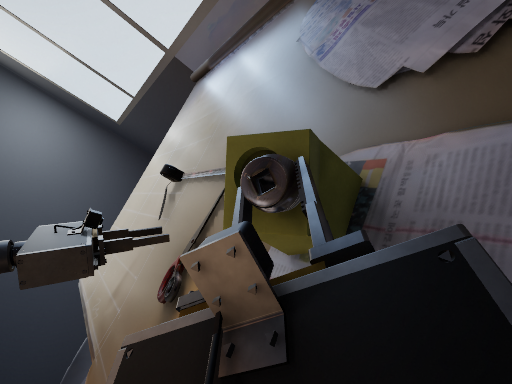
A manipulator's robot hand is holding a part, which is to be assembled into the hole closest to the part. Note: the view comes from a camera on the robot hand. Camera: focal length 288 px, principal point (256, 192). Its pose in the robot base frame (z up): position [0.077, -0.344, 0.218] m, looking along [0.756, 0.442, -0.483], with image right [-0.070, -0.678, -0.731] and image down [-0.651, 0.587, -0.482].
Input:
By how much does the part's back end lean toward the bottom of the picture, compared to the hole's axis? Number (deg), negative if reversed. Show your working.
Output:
Leading end at (279, 184)
30 mm back along its center line: (267, 182)
If it were straight, that would be at (265, 180)
The difference has a component of 1.9 px toward the bottom of the picture
At about 1.44 px/mm, that's 1.9 / 1.44 = 1.3 mm
Its back end leans asin(1.3 / 30) = 2° that way, so its leading end points toward the top of the picture
Answer: 2
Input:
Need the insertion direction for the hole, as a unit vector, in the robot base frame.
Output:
[0.60, 0.17, -0.78]
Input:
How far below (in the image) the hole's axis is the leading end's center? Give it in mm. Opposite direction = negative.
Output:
2.9
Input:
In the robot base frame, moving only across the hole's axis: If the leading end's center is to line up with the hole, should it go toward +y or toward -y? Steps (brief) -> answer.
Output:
Move toward the bottom of the picture ≈ -2.9 mm, along [-0.55, 0.80, -0.25]
Move away from the viewer ≈ 22.6 mm, along [0.58, 0.58, 0.58]
y: -2.9 × 0.8 + 22.6 × 0.58 = 10.8 mm
Answer: +y
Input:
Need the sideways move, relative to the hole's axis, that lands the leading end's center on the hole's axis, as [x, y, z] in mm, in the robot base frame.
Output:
[14.6, 10.8, 13.7]
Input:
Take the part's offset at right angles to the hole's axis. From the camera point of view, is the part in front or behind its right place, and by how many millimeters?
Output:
In front, 22.6 mm
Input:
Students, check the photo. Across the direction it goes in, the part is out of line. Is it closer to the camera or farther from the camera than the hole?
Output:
Closer
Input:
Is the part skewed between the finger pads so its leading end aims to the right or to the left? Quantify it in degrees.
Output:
0 deg
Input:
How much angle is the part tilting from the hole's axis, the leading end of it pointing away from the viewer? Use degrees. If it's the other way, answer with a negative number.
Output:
3
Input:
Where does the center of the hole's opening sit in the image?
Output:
(257, 173)
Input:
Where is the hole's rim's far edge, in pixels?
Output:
(235, 166)
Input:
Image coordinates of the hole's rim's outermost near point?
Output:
(282, 181)
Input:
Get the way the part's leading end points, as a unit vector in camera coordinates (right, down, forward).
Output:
[0.37, 0.02, 0.93]
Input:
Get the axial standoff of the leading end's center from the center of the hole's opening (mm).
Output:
2.5 mm
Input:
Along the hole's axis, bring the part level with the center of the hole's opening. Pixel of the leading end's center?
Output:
(280, 185)
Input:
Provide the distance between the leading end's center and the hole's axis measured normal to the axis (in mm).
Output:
22.8 mm
